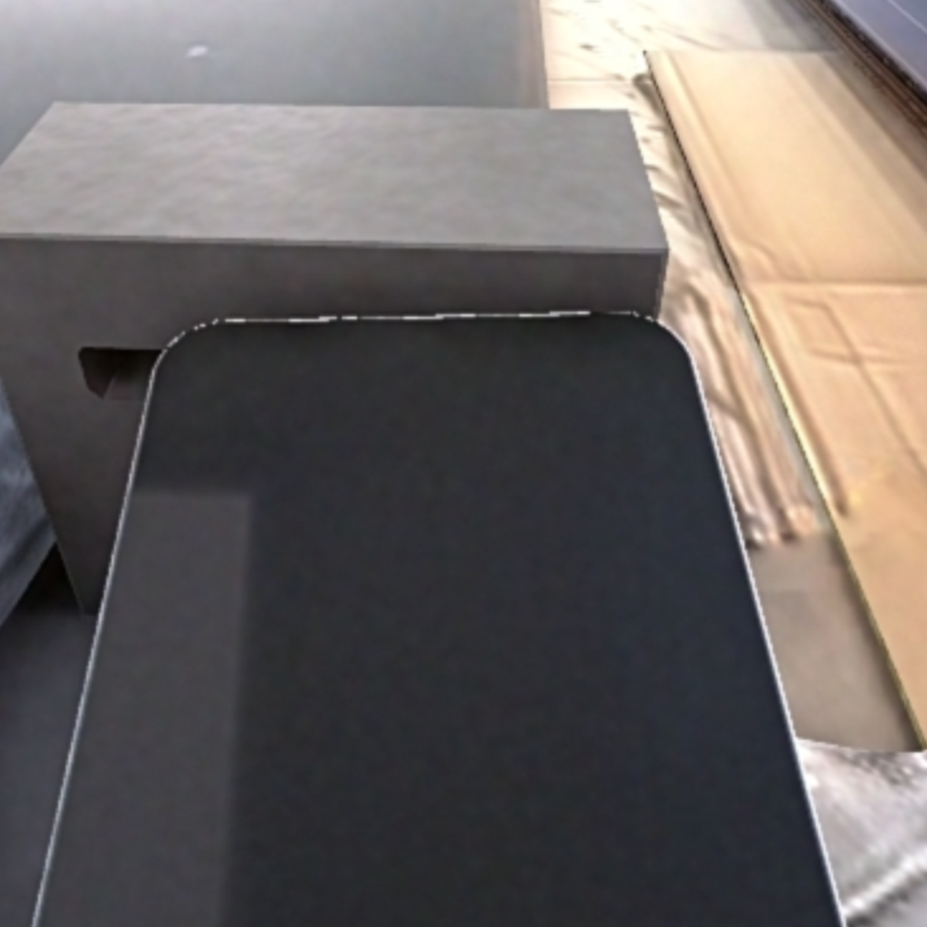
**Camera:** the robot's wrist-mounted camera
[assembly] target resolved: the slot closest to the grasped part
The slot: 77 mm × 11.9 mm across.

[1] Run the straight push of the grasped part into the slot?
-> Not yet. Tilt the grasped part's tail end 6° left and 14° toward the camera, pivoting on its leading end. Move the grasped part 14.8 mm left and 18.4 mm away from the camera. Then push it straight in.
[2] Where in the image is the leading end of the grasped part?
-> [421, 328]
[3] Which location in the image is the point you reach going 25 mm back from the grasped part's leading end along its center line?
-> [425, 500]
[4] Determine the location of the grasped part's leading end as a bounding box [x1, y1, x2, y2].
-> [188, 306, 655, 349]
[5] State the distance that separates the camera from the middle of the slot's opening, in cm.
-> 14.8 cm
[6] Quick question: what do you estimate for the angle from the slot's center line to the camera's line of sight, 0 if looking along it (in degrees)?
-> 47°
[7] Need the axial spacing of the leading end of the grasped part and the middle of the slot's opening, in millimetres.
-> 4.0 mm
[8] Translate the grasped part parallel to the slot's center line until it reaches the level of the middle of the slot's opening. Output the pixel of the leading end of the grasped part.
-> [422, 309]
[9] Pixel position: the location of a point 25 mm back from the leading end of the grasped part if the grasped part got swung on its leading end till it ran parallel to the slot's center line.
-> [410, 472]
